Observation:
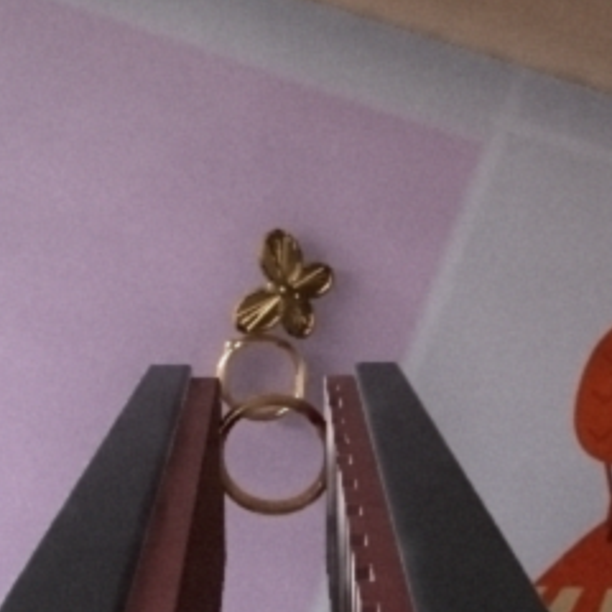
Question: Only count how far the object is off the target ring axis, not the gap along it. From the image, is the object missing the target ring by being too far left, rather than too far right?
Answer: No
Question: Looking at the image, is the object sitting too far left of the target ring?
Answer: No
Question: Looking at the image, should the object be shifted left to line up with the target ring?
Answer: Yes
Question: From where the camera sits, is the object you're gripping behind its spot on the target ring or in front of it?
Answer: In front
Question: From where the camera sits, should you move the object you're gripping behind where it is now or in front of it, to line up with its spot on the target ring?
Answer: Behind
